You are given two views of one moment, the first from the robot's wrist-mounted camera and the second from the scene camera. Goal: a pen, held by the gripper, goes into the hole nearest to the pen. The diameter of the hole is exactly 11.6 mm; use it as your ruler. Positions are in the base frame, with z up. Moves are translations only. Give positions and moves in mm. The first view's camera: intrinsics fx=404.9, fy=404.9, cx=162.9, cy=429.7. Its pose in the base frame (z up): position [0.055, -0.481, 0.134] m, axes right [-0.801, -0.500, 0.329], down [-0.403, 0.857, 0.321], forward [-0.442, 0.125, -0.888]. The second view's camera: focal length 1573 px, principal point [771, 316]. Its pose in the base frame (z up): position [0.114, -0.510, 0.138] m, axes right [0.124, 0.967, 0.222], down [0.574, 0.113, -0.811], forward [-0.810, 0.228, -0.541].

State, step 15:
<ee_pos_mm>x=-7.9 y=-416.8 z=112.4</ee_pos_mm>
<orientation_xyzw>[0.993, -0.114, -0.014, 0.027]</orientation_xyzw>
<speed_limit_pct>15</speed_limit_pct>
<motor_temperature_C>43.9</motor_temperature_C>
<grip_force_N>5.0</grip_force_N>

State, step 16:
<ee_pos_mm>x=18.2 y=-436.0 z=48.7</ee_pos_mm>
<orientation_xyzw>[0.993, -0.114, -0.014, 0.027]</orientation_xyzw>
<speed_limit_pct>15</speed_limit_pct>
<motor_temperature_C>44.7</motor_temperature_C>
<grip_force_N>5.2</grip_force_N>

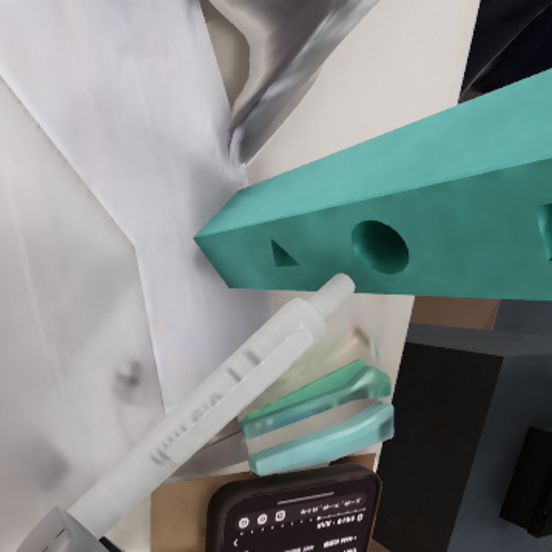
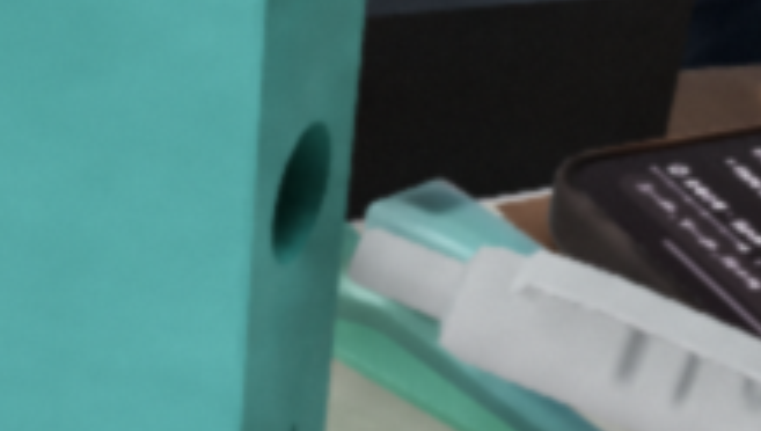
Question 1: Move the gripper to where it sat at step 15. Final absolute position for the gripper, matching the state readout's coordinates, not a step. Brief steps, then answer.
Now at x=18.2 y=-436.0 z=48.7
Move by x=-26.1 y=19.2 z=63.7
x: 18.2 - 26.1 = -7.9
y: -436.0 + 19.2 = -416.8
z: 48.7 + 63.7 = 112.4
Answer: x=-7.9 y=-416.8 z=112.4
